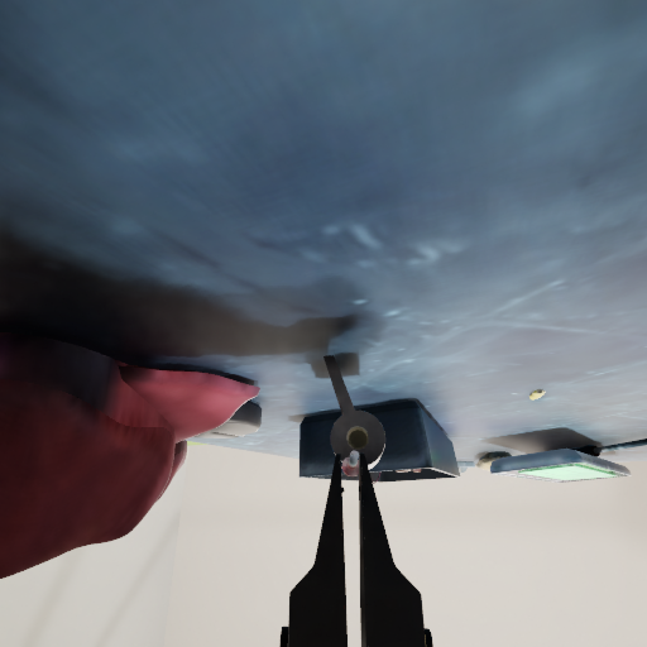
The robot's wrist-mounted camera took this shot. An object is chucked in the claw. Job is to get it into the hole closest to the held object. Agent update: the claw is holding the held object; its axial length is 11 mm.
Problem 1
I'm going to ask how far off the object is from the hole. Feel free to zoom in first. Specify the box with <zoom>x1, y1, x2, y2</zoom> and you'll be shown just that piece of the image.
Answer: <zoom>270, 400, 430, 560</zoom>
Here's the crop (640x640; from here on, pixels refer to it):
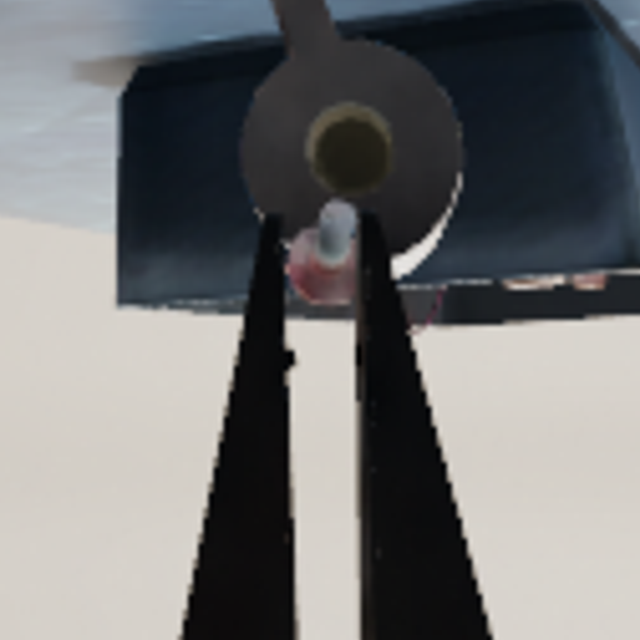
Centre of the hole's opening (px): (350, 149)
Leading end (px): (324, 273)
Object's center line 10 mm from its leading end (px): (337, 221)
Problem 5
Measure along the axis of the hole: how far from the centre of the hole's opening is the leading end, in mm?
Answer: Hard to tell when looking along the axis: probably 0 to 15 mm. A side view would help.
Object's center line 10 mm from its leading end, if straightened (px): (319, 266)
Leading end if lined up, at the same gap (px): (350, 145)
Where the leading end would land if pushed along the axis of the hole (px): (325, 275)
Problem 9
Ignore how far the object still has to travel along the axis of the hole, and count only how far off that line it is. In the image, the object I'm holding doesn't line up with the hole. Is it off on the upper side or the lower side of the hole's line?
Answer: lower
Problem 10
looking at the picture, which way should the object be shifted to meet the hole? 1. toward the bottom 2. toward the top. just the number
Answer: 2
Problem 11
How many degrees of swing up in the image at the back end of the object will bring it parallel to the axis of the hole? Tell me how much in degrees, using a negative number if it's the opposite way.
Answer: -18
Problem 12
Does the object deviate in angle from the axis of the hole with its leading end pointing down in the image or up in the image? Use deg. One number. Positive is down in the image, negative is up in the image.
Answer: 18
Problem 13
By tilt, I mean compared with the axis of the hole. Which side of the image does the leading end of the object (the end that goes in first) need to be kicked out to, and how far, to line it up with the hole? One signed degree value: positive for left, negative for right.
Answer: -8°
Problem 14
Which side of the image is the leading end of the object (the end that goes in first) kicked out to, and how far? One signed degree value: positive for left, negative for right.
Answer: 8°
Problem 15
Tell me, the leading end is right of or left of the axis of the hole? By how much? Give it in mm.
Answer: Left, 2.2 mm
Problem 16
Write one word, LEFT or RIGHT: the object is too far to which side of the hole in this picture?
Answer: LEFT
